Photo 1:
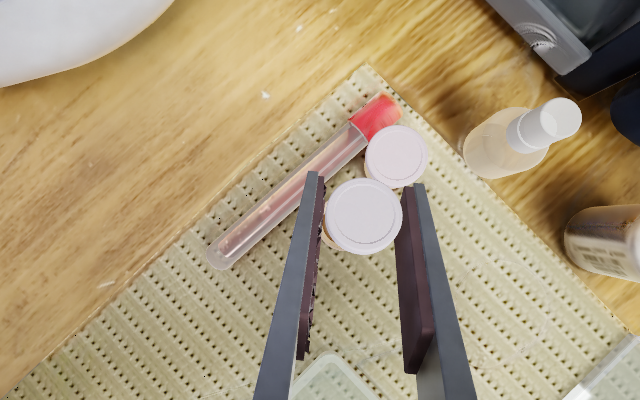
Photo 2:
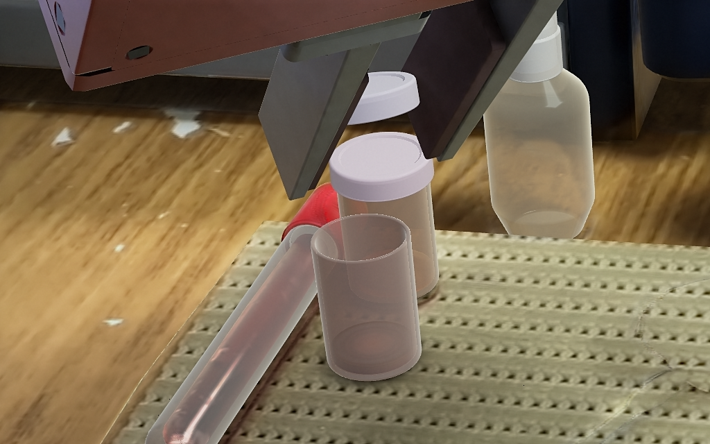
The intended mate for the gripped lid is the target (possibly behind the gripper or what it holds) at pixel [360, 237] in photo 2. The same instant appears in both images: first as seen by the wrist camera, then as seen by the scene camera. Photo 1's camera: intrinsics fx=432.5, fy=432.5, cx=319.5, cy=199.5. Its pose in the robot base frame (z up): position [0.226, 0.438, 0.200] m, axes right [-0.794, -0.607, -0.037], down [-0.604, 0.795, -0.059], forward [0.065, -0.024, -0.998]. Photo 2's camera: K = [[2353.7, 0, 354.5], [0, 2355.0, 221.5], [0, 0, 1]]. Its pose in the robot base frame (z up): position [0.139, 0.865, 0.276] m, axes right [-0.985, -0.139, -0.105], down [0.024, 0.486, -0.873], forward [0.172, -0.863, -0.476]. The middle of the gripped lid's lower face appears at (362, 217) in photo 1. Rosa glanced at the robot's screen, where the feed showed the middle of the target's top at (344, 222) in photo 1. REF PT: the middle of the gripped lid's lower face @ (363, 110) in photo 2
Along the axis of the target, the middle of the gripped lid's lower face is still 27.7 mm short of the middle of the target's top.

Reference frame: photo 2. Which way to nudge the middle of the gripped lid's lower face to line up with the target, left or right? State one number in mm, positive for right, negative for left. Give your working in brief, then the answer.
Leading end at (363, 110), target at (360, 237)
Gap along the axis ≈ 27.7 mm
Pushed straight on, it lands at (377, 227)
Its miss has a component of 17.9 px right
Scale that way ≈ 4.7 px/mm
Offset = 17.9 / 4.7 = 3.8 mm
So: -3.8
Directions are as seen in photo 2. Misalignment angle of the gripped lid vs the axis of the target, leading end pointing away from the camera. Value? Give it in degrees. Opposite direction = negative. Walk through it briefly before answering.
If it were straight, the gripped lid would be seen about 64° from end-on
It's seen about 78° from end-on
Its tail end leans 78 - 64 = 14° away from the camera, so its leading end points toward the camera
So: -14
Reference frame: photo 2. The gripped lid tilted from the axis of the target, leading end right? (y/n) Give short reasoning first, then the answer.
Leading end at (363, 110)
10 mm back along its center line: (356, 64)
If it were straight, that would be at (358, 67)
The difference has a component of 1.9 px left
At about 4.85 px/mm, that's 1.9 / 4.85 = 0.4 mm
Its tail end leans asin(0.4 / 10) = 2° that way, so its leading end points right
So: Yes
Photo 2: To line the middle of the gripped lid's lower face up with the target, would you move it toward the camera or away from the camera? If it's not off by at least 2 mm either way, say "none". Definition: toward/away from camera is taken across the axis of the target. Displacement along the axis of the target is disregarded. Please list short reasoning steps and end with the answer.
Leading end at (363, 110), target at (360, 237)
Gap along the axis ≈ 27.7 mm
Pushed straight on, it lands at (377, 227)
Its miss has a component of 7.9 px away from the camera
Scale that way ≈ 2.26 px/mm
Offset = 7.9 / 2.26 = 3.5 mm
So: Toward
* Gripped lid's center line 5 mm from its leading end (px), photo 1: (364, 213)
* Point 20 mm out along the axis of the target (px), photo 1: (345, 222)
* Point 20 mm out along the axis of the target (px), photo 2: (350, 153)
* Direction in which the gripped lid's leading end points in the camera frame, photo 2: [0.15, 0.95, 0.26]
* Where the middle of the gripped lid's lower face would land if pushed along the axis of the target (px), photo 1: (357, 219)
